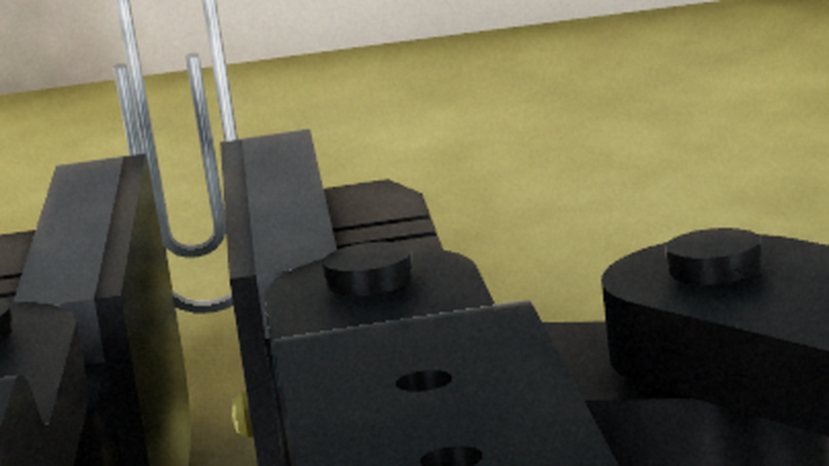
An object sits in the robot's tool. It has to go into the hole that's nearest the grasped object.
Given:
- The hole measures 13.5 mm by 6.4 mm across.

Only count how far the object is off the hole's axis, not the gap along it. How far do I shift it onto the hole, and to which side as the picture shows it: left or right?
7.1 mm to the right
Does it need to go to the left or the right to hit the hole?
right
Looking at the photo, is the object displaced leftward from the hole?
Yes
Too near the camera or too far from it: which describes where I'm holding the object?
Too far from it.
